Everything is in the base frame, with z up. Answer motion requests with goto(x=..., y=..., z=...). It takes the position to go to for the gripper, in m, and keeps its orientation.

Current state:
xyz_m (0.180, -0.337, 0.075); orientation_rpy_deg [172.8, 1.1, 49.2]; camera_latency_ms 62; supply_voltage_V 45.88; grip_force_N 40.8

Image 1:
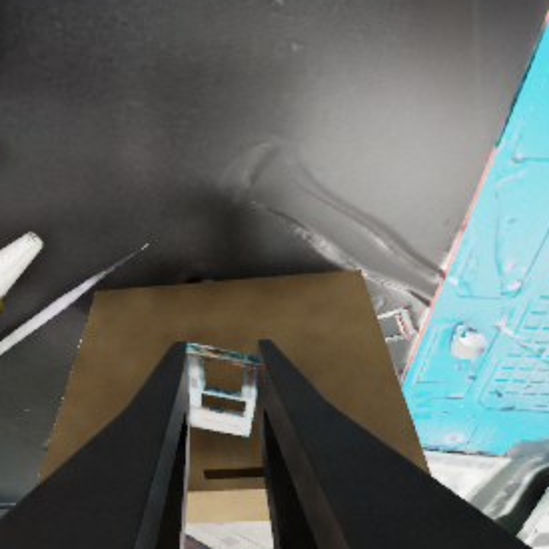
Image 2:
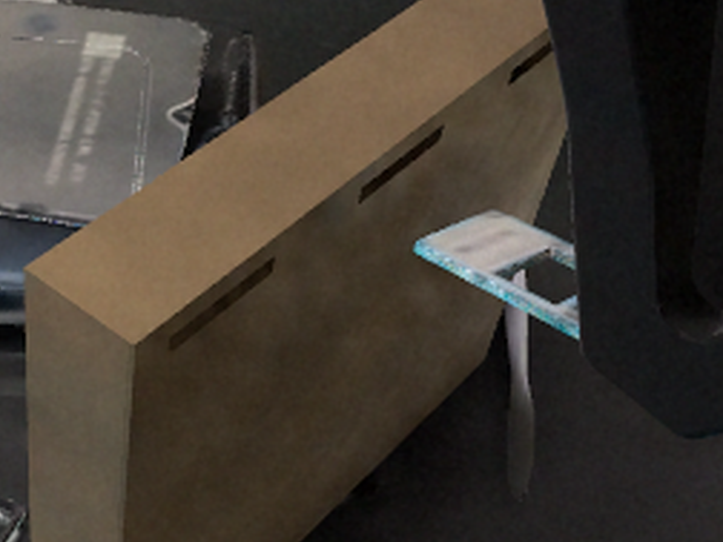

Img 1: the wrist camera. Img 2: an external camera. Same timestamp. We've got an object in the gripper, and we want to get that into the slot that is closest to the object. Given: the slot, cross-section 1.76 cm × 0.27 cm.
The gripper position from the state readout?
(0.180, -0.337, 0.075)
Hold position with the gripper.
goto(x=0.180, y=-0.337, z=0.075)
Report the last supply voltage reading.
45.88 V
